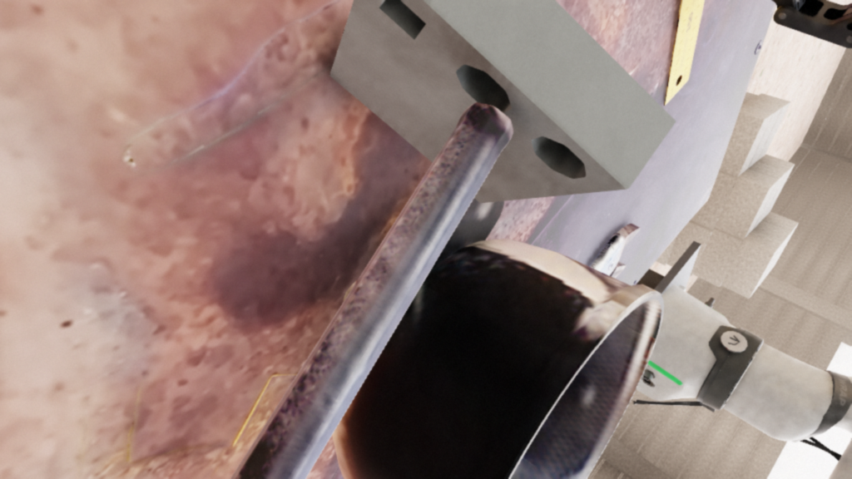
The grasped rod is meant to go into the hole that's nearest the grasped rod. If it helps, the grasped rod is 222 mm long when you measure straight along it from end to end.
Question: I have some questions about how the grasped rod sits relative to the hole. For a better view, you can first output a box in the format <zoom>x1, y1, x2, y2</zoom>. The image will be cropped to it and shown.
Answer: <zoom>380, 0, 630, 250</zoom>
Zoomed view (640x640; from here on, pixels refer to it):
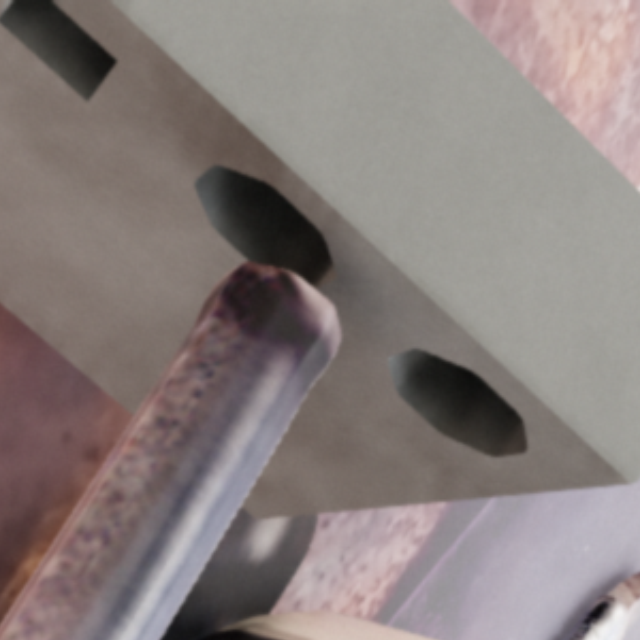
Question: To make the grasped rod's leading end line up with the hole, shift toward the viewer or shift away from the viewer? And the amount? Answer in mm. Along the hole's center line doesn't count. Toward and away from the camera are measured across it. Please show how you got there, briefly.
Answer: Leading end at (287, 299), hole at (264, 230)
Gap along the axis ≈ 4.9 mm
Pushed straight in, it lands at (318, 258)
Its miss has a component of 11.3 px toward the viewer
Scale that way ≈ 4.49 px/mm
Offset = 11.3 / 4.49 = 2.5 mm
Final answer: 2.5 mm away
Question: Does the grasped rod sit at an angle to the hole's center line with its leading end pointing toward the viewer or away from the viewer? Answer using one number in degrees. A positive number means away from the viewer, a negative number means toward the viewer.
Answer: 9
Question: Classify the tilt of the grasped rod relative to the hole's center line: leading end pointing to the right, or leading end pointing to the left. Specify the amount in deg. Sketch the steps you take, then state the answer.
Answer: Leading end at (287, 299)
30 mm back along its center line: (122, 564)
If it were straight, that would be at (90, 556)
The difference has a component of 28.4 px to the right
At about 11.48 px/mm, that's 28.4 / 11.48 = 2.5 mm
Its tail end leans asin(2.5 / 30) = 5° that way, so its leading end points to the left
Final answer: 5° left
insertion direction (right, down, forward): [0.60, -0.79, 0.13]
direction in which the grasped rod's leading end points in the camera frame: [0.50, -0.82, 0.27]
